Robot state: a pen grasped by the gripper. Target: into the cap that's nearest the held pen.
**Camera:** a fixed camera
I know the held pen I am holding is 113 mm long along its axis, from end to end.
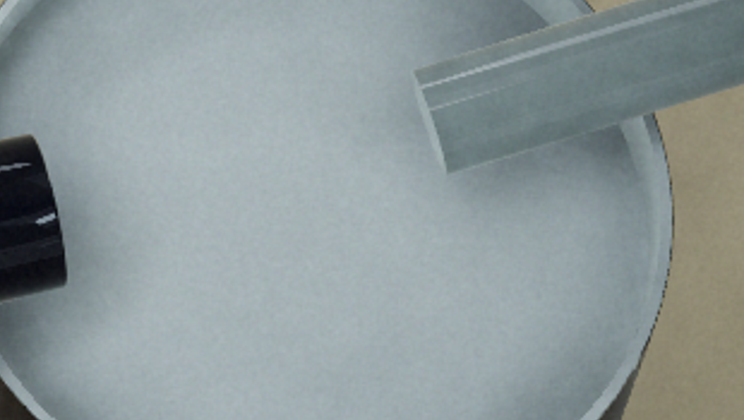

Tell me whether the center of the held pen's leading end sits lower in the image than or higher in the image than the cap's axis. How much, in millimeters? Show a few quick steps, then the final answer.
Leading end at (428, 123), cap at (49, 209)
Gap along the axis ≈ 31.4 mm
Pushed straight in, it lands at (50, 205)
Its miss has a component of 3.4 px toward the top of the picture
Scale that way ≈ 12.5 px/mm
Offset = 3.4 / 12.5 = 0.3 mm
Answer: Higher, 0.3 mm
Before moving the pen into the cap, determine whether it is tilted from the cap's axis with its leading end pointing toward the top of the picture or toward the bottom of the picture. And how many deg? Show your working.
Leading end at (428, 123)
20 mm back along its center line: (671, 47)
If it were straight, that would be at (665, 71)
The difference has a component of 21.2 px toward the top of the picture
At about 12.45 px/mm, that's 21.2 / 12.45 = 1.7 mm
Its back end leans asin(1.7 / 20) = 5° that way, so its leading end points toward the bottom of the picture
Answer: Down, 5 degrees
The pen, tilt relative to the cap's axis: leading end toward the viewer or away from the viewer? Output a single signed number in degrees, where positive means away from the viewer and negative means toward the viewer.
11
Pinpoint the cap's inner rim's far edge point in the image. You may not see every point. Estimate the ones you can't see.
(43, 210)
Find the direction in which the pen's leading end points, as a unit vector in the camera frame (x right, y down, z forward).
[-0.95, 0.31, 0.11]
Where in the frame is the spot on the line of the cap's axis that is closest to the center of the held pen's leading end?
(424, 127)
